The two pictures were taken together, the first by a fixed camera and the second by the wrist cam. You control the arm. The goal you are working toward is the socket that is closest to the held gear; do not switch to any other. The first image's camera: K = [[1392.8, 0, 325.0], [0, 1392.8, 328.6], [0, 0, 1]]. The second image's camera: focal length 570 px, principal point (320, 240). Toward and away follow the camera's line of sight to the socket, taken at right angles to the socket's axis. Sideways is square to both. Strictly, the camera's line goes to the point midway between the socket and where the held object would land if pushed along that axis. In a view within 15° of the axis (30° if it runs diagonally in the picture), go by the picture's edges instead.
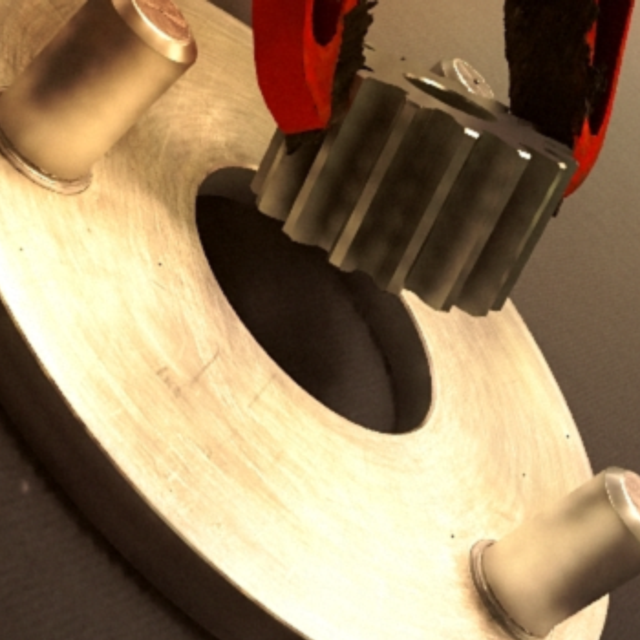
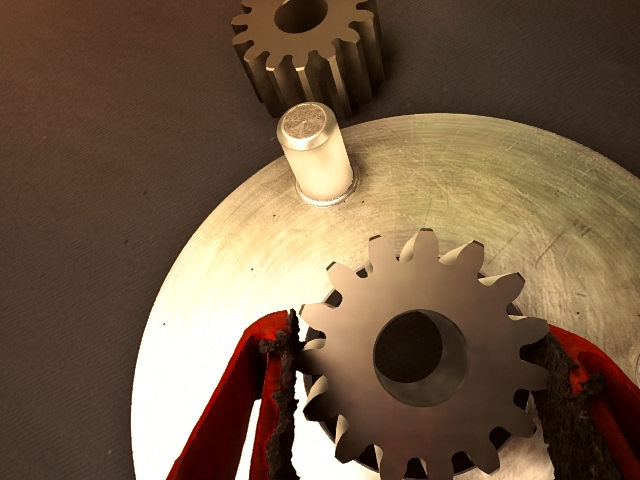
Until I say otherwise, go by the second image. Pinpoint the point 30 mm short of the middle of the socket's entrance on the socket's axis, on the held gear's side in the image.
(400, 309)

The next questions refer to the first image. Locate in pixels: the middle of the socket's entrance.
(321, 294)

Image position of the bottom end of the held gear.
(376, 246)

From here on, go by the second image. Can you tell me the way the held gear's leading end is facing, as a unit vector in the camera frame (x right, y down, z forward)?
[0.05, 0.11, 0.99]

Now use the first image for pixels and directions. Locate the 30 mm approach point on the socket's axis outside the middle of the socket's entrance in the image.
(464, 174)

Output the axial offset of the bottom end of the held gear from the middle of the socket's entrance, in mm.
11.6 mm

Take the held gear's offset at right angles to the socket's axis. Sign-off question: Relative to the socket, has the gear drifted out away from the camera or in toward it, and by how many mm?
Out away from the camera, 1.3 mm

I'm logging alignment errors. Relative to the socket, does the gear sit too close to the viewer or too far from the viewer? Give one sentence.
It sits too far from the viewer.

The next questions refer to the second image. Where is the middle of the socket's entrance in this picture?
(413, 356)

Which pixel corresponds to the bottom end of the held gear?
(405, 345)

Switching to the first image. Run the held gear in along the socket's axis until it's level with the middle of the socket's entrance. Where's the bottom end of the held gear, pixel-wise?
(323, 290)

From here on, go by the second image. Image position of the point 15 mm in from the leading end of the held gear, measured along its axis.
(413, 352)

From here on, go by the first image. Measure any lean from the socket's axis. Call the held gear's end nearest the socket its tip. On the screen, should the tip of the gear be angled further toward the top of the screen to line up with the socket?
Yes

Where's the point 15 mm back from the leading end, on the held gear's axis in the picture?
(419, 159)

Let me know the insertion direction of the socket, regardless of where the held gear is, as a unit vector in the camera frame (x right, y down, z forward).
[-0.69, 0.57, 0.45]

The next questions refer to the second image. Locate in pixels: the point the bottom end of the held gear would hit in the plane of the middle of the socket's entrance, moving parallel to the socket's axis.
(410, 360)
